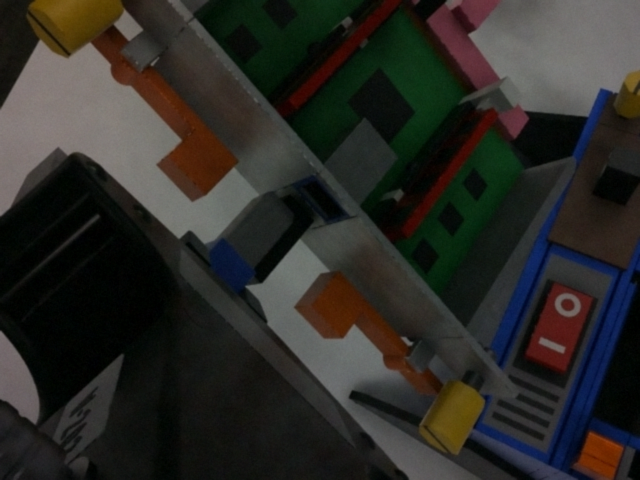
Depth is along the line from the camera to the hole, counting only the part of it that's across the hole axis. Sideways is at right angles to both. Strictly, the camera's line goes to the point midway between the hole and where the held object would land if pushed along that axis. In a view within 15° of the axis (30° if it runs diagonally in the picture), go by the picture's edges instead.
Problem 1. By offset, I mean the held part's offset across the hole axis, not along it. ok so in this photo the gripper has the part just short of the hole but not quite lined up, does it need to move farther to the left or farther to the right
farther to the right
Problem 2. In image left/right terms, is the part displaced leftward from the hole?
Yes
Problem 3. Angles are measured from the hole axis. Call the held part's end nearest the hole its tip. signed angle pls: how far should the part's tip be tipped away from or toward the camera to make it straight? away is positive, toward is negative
-2°
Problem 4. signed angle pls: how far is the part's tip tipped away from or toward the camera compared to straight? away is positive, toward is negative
+2°
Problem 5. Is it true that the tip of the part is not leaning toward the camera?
Yes
